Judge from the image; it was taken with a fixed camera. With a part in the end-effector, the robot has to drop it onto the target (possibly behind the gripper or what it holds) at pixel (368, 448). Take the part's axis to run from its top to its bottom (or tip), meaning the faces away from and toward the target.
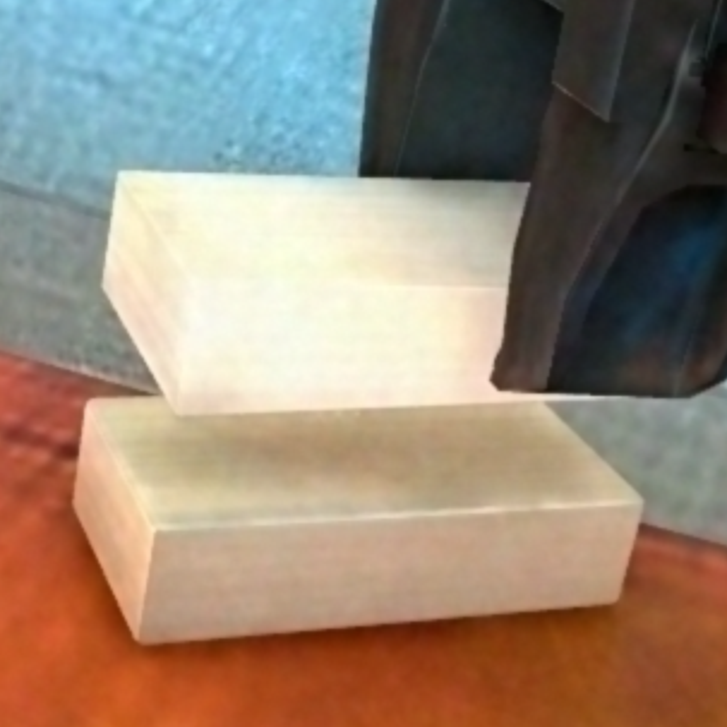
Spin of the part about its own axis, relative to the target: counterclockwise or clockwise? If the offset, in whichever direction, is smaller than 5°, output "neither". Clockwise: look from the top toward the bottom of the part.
neither
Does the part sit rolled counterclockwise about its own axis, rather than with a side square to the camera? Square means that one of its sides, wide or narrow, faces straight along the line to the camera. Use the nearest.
Yes
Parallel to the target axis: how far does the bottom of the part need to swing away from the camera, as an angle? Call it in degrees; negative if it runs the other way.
-3
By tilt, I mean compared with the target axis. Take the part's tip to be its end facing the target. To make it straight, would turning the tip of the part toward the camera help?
Yes
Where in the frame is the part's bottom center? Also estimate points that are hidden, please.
(389, 342)
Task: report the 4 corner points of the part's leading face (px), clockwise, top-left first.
(100, 286), (552, 284), (674, 397), (176, 417)
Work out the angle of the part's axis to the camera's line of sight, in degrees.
64°
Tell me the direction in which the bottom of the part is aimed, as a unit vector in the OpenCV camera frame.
[-0.19, 0.89, 0.40]
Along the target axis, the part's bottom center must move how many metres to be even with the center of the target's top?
0.0138 m
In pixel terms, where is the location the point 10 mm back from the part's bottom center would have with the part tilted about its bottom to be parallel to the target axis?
(406, 262)
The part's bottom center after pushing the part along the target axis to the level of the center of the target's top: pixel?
(368, 448)
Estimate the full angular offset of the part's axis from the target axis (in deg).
3°
